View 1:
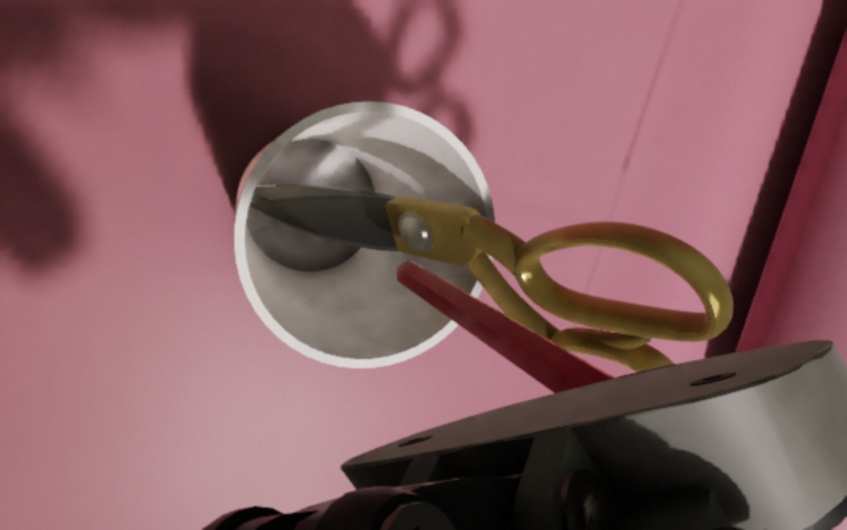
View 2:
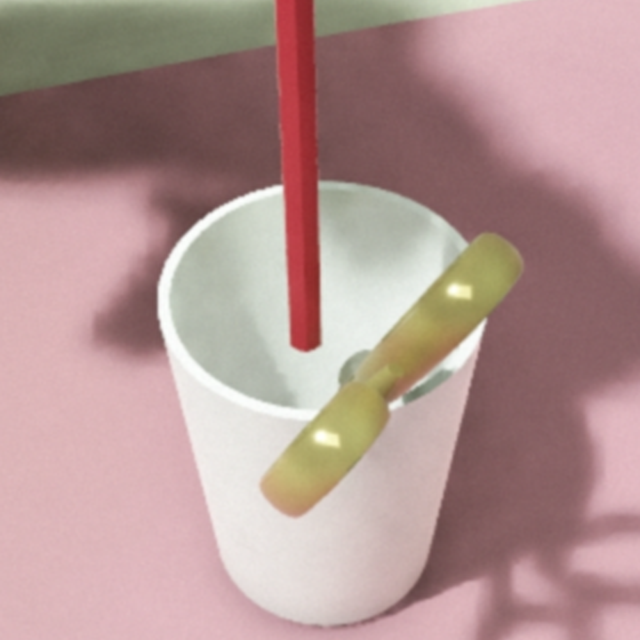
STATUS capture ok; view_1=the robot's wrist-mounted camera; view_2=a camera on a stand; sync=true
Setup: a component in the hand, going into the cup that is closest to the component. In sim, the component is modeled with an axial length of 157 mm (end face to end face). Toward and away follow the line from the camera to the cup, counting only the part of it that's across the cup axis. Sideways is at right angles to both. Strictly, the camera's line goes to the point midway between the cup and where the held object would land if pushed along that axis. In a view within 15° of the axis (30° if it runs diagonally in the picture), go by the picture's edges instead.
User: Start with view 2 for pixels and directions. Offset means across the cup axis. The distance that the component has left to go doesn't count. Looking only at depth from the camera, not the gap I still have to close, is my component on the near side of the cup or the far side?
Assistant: It's on the near side.

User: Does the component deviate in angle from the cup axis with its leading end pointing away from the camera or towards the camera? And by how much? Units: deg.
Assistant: towards, 1 degree

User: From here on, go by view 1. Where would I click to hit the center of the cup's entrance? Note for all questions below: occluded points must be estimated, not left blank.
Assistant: (371, 238)

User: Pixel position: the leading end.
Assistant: (408, 273)

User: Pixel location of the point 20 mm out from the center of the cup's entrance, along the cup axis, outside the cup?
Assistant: (388, 248)

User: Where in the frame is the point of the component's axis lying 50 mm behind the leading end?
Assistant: (461, 307)

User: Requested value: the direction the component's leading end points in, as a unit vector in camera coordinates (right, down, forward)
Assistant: [-0.29, -0.16, 0.94]

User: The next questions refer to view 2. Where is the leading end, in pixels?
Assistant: (305, 339)

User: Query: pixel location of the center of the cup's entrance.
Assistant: (320, 292)

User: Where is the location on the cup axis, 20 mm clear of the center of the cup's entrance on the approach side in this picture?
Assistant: (319, 235)

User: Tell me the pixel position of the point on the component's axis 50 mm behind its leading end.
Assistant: (300, 185)

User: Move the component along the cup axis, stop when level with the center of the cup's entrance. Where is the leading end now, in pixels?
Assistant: (305, 340)

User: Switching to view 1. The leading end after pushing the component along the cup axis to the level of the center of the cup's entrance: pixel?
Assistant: (408, 273)

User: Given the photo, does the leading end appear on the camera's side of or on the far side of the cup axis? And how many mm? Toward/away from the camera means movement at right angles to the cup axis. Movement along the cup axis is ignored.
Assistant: far side, 16.3 mm
